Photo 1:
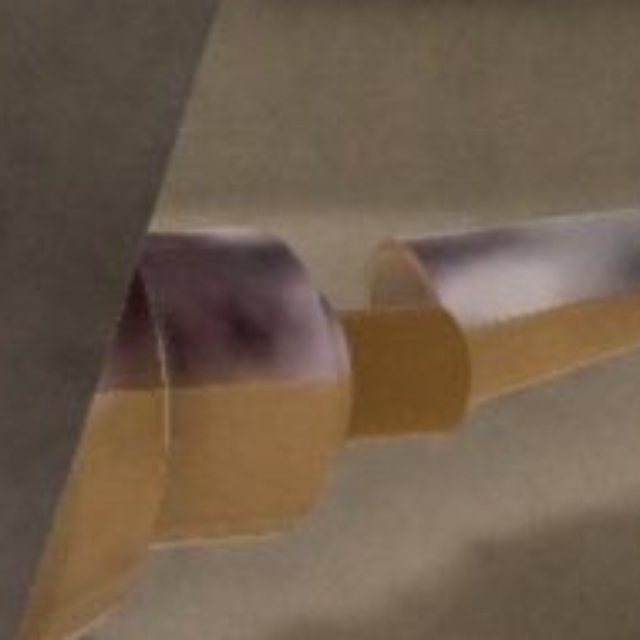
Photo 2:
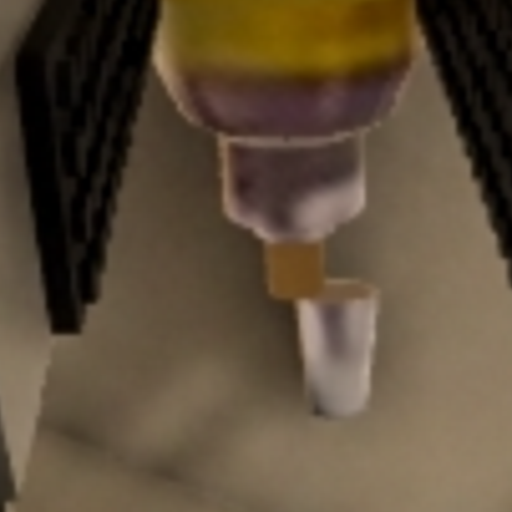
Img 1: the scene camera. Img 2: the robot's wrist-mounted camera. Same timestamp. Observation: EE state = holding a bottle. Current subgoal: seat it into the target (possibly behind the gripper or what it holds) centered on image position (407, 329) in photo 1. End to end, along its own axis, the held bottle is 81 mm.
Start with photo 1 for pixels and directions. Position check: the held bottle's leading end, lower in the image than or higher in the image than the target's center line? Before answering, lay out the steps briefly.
Leading end at (437, 369), target at (407, 329)
Gap along the axis ≈ 0.8 mm
Pushed straight in, it lands at (449, 366)
Its miss has a component of 46.0 px toward the bottom of the picture
Scale that way ≈ 17.52 px/mm
Offset = 46.0 / 17.52 = 2.6 mm
Answer: lower

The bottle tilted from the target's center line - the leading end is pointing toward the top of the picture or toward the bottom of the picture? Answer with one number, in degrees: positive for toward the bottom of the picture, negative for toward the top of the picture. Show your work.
Leading end at (437, 369)
20 mm back along its center line: (128, 392)
If it were straight, that would be at (121, 445)
The difference has a component of 49.7 px toward the top of the picture
At about 18.01 px/mm, that's 49.7 / 18.01 = 2.8 mm
Its rear end leans asin(2.8 / 20) = 8° that way, so its leading end points toward the bottom of the picture
Answer: 8

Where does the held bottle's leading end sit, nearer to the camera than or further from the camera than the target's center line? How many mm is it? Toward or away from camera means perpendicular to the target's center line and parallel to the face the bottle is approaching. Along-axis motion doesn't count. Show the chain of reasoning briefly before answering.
Photo 1: leading end at (437, 369), target at (407, 329)
Photo 2: leading end at (296, 287), target at (336, 292)
Let g be the gap along the axis, d the offset away from photo 1's camera, and s the offset downward in photo 1
s ≈ 2.6 mm
In photo 1 it looks -1.1 mm out along the axis: 0.91 g + 0.42 d = -1.1
In photo 2 it looks -5.1 mm across the axis (right is positive): 0.83 d - 0.56 s = -5.1
Solving: g = 0.8 mm, d = -4.4 mm
Answer: nearer, 4.4 mm

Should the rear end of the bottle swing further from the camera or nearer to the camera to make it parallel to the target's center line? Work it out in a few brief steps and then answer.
If it were straight, the bottle would be seen about 65° from end-on
It's seen about 59° from end-on
Its rear end leans 65 - 59 = 6° nearer to the camera, so its leading end points further from the camera
Answer: further
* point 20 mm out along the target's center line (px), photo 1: (93, 404)
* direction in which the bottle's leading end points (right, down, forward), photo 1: [0.86, -0.05, 0.51]
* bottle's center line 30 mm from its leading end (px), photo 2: (289, 63)
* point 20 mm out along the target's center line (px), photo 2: (334, 140)
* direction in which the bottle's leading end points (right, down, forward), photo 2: [0.02, 0.94, 0.33]
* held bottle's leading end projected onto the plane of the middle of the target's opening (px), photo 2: (296, 293)
